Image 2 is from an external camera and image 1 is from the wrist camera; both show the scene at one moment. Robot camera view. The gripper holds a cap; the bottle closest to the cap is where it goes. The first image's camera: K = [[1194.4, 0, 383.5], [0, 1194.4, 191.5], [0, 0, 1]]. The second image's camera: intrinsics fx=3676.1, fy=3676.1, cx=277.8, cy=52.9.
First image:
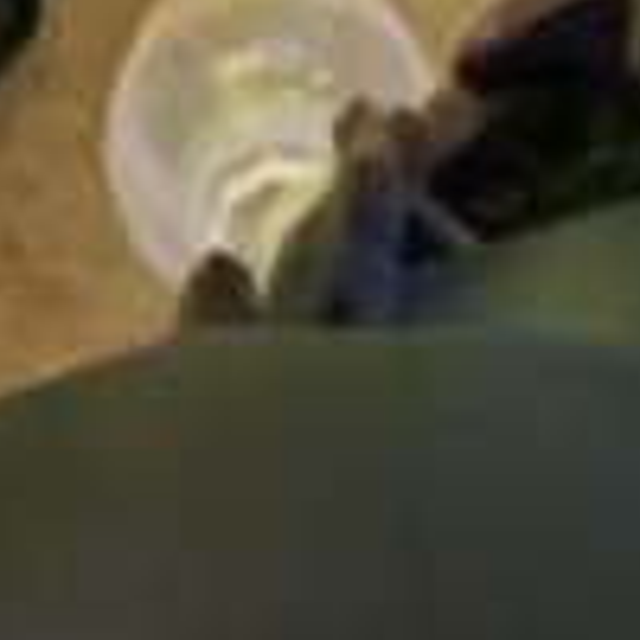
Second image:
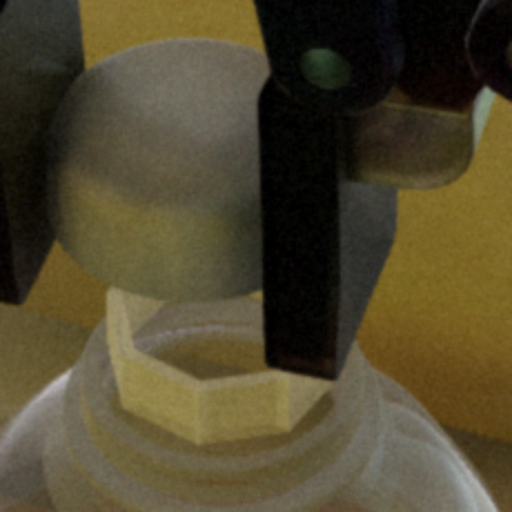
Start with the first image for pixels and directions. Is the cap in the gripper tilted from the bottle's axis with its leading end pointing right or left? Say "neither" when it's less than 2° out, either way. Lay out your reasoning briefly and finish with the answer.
Leading end at [348, 257]
10 mm back along its center line: [353, 285]
If it were straight, that would be at [353, 284]
The difference has a component of 0.2 px right
At about 7.17 px/mm, that's 0.2 / 7.17 = 0.0 mm
Its back end leans asin(0.0 / 10) = 0° that way
Answer: neither
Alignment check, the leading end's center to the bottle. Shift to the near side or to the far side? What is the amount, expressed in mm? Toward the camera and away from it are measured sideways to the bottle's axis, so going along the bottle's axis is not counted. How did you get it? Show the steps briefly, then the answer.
The first image: leading end at [348, 257], bottle at [285, 240]
The second image: leading end at [192, 205], bottle at [222, 308]
Let g be the gap along the axis, d the offset away from the first image's camera, and s the offset to the right in the first image
s ≈ 8.9 mm
In the first image it looks 3.2 mm out along the axis: 0.36 g + 0.93 d - 0.06 s = 3.2
In the second image it looks 10.1 mm out along the axis: 0.72 g + 0.35 d + 0.6 s = 10.1
Solving: g = 5.7 mm, d = 1.8 mm
Answer: 1.8 mm to the near side
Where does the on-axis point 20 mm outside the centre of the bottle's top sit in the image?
[289, 293]
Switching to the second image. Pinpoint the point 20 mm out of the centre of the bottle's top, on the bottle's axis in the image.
[221, 154]
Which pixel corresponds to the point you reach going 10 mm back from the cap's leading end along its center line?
[191, 127]
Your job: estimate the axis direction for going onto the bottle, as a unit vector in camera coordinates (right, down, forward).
[-0.01, 0.76, 0.65]
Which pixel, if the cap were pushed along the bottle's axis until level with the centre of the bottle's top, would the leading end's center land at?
[192, 247]
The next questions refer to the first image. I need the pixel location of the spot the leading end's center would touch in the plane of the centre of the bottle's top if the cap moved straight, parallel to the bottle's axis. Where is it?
[345, 243]
